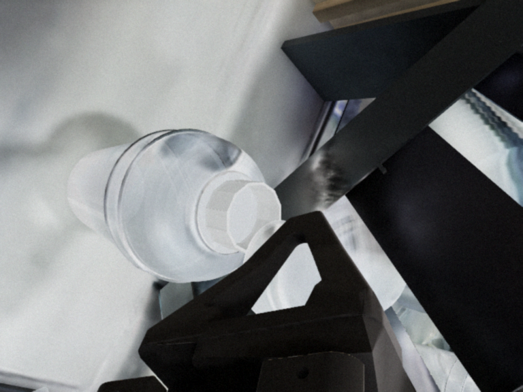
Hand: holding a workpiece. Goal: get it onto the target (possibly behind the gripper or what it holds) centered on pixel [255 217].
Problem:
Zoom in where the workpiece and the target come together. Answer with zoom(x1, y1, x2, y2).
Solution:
zoom(130, 90, 410, 370)
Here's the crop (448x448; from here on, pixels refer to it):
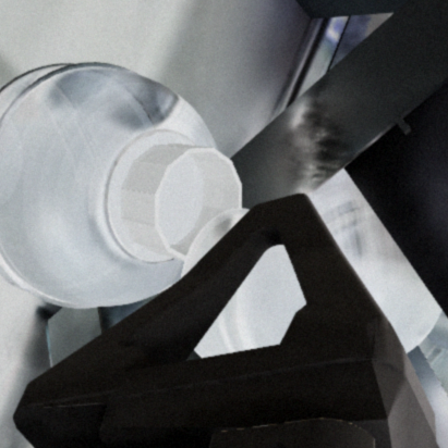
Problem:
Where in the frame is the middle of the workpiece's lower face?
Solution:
[236, 286]
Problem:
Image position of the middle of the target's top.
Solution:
[200, 204]
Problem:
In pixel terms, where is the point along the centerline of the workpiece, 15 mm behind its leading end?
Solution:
[279, 294]
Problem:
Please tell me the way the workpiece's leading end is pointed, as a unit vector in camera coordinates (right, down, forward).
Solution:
[-0.71, -0.03, 0.70]
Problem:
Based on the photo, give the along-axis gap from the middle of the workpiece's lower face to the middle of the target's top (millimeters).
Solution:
30
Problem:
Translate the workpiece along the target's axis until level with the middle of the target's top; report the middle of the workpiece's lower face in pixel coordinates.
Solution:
[167, 264]
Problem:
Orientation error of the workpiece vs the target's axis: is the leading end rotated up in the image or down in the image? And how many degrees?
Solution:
4.6° down
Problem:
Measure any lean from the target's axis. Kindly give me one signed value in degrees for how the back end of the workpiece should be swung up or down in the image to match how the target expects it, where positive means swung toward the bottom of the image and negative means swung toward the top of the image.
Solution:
+4.6°
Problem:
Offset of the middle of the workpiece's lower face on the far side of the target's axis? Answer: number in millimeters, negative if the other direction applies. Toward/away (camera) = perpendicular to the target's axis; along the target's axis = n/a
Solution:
-7
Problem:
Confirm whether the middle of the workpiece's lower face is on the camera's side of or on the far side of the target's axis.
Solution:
camera's side
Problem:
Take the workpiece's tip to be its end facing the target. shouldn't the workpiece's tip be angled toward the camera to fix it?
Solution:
no
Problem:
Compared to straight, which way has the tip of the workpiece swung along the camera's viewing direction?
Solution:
Toward the camera
